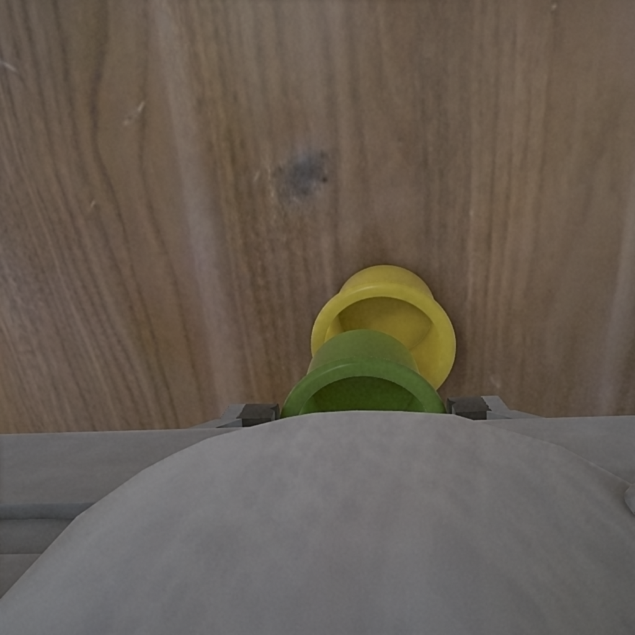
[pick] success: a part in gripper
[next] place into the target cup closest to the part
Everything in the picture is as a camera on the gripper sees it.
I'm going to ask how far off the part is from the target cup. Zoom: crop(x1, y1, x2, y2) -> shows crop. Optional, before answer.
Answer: crop(290, 240, 550, 500)
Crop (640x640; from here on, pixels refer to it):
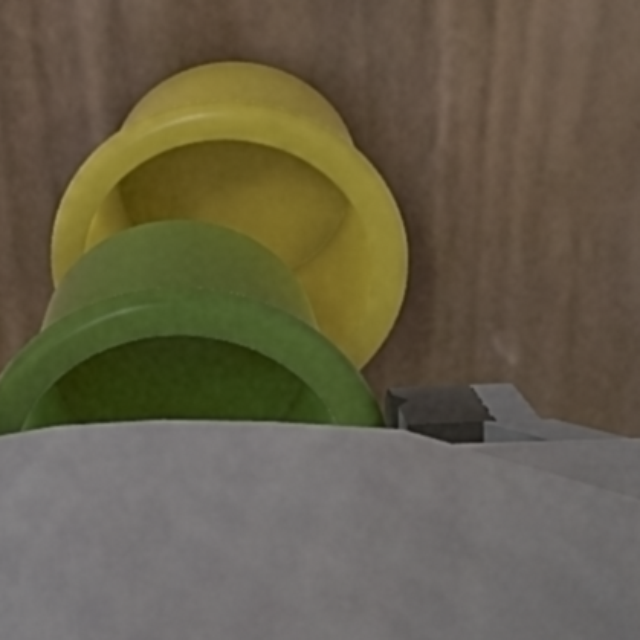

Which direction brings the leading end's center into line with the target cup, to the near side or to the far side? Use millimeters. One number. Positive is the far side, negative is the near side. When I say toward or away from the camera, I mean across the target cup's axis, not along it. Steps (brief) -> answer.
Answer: Leading end at [179, 343], target cup at [226, 272]
Gap along the axis ≈ 20.6 mm
Pushed straight in, it lands at [187, 274]
Its miss has a component of 5.9 px to the far side
Scale that way ≈ 5.65 px/mm
Offset = 5.9 / 5.65 = 1.0 mm
So: -1.0

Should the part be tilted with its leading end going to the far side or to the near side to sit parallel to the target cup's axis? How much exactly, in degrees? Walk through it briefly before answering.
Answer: Leading end at [179, 343]
10 mm back along its center line: [179, 378]
If it were straight, that would be at [174, 382]
The difference has a component of 3.8 px to the near side
At about 6.15 px/mm, that's 3.8 / 6.15 = 0.6 mm
Its rear end leans asin(0.6 / 10) = 3° that way, so its leading end points to the far side
So: Near side, 3°

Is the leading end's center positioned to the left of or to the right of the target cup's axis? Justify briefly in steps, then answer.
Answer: Leading end at [179, 343], target cup at [226, 272]
Gap along the axis ≈ 20.6 mm
Pushed straight in, it lands at [187, 274]
Its miss has a component of 38.4 px left
Scale that way ≈ 6.49 px/mm
Offset = 38.4 / 6.49 = 5.9 mm
So: Left

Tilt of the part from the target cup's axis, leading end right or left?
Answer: Left
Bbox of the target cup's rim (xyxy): [85, 141, 372, 393]
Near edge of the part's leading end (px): [190, 218]
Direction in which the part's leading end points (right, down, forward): [0.06, -0.38, 0.92]
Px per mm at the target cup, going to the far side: 5.7
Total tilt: 5°
